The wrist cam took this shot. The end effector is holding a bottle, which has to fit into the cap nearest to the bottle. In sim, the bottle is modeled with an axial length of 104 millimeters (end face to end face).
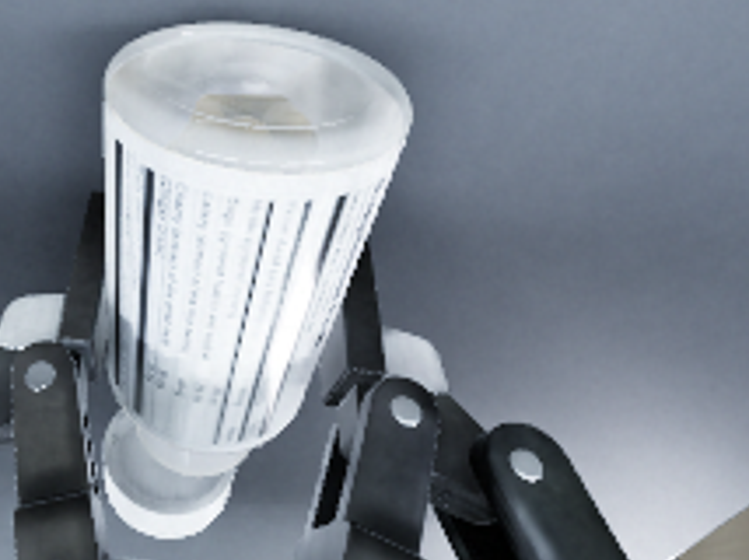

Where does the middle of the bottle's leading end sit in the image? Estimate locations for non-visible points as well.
(195, 416)
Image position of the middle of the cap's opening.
(169, 447)
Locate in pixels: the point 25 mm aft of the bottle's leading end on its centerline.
(204, 363)
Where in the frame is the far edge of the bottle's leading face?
(201, 366)
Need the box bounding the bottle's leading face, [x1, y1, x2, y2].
[135, 365, 255, 476]
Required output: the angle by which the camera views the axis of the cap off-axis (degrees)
32
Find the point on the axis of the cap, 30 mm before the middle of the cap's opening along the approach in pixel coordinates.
(177, 383)
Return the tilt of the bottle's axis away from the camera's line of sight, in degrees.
31
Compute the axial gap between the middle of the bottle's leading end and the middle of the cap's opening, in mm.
14.0
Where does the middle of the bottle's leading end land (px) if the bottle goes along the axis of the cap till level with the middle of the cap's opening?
(190, 444)
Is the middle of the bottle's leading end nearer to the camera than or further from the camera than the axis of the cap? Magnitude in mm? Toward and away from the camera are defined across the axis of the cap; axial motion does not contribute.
2.3 mm further
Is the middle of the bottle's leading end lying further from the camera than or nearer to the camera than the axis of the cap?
further
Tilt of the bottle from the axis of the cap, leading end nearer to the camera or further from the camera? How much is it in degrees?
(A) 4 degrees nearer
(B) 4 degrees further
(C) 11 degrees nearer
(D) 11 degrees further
B
